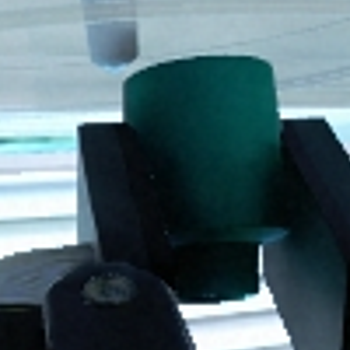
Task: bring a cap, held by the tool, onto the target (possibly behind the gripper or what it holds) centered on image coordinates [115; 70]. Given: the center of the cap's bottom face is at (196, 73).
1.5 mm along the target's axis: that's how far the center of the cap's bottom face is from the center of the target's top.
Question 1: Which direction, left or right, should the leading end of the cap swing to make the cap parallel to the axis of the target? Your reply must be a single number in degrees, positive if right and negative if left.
-1
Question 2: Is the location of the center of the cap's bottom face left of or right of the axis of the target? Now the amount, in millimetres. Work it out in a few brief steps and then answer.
Leading end at (196, 73), target at (115, 70)
Gap along the axis ≈ 1.5 mm
Pushed straight on, it lands at (195, 61)
Its miss has a component of 80.8 px right
Scale that way ≈ 8.24 px/mm
Offset = 80.8 / 8.24 = 9.8 mm
Final answer: right, 9.8 mm
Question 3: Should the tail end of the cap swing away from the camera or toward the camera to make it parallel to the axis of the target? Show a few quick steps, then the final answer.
If it were straight, the cap would be seen about 83° from end-on
It's seen about 74° from end-on
Its tail end leans 83 - 74 = 9° toward the camera, so its leading end points away from the camera
Final answer: away
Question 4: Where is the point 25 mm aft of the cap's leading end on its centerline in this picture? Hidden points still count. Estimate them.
(213, 280)
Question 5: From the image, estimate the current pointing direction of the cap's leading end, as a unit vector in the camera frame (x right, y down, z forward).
[-0.05, -0.96, 0.27]
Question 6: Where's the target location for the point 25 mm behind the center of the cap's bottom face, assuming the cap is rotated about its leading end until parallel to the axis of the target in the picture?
(216, 282)
